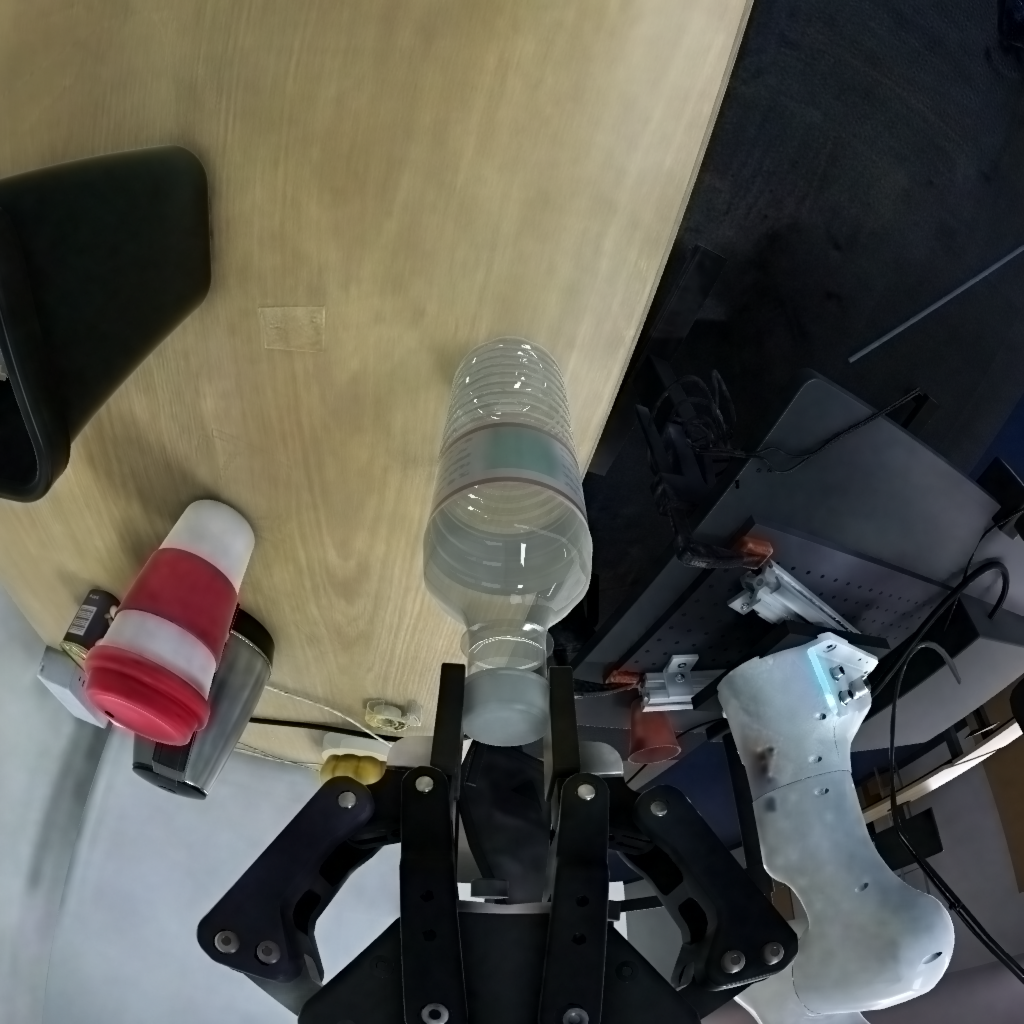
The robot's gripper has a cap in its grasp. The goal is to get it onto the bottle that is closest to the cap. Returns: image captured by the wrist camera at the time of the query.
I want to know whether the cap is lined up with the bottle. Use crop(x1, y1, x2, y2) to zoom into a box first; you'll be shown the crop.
crop(430, 600, 570, 740)
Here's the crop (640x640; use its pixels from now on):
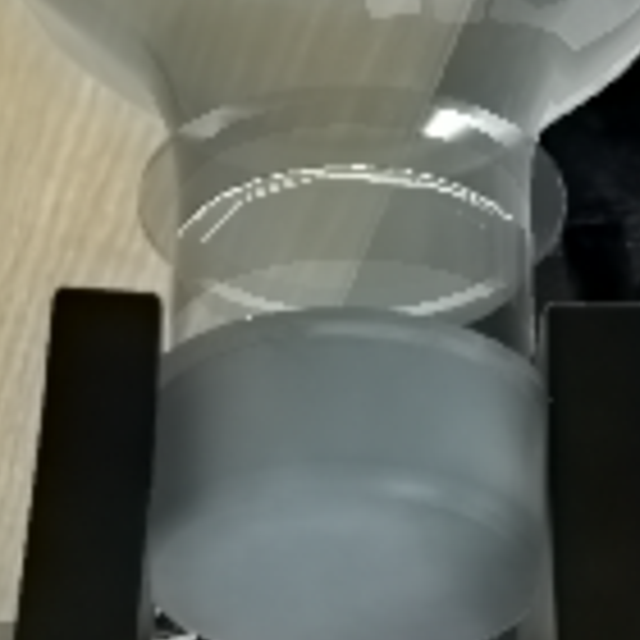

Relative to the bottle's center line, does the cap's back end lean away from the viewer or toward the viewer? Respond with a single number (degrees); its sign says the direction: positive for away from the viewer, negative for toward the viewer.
-6

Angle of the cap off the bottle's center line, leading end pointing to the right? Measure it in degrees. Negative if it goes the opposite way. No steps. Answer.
+1

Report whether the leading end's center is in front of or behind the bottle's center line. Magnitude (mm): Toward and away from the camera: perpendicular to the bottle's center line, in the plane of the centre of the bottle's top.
0 mm
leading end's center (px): [345, 427]
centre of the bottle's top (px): [351, 261]
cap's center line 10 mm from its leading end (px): [342, 554]
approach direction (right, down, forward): [0.00, -0.68, 0.73]
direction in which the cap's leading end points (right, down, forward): [0.01, -0.61, 0.79]
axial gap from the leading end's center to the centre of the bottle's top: 13 mm
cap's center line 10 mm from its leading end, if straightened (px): [344, 561]
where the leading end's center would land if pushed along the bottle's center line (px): [346, 259]
